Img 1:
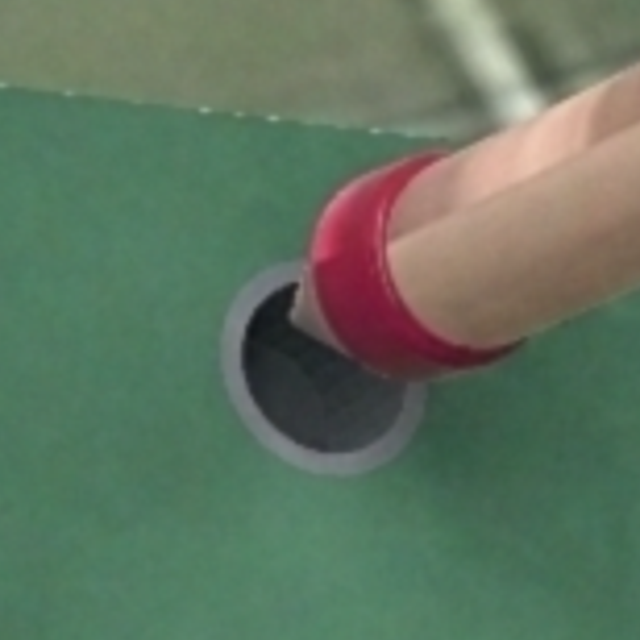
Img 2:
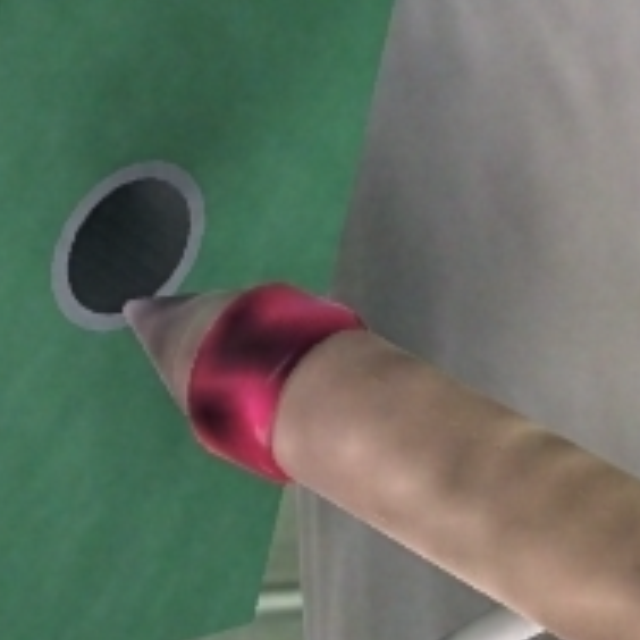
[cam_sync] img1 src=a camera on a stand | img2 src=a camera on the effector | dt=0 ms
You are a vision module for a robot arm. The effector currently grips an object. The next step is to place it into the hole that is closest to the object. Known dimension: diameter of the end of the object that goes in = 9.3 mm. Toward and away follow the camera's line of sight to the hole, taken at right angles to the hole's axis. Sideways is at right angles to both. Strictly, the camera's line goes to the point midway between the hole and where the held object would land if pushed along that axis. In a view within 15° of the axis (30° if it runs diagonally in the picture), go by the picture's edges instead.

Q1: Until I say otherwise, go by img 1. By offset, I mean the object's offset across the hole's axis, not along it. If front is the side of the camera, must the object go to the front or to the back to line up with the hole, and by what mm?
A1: To the back, 1.4 mm.

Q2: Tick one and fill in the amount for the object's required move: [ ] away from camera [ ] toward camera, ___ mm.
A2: Away from camera, 1.4 mm

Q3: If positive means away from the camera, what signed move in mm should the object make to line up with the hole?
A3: +1.4 mm

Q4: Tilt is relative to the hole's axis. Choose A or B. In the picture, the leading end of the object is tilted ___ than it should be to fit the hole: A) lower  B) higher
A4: B

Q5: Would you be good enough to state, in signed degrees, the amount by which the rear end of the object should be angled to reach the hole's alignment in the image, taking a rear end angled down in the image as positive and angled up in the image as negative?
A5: -6°

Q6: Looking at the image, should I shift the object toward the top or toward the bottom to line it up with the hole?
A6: Shift it toward the bottom of the image.
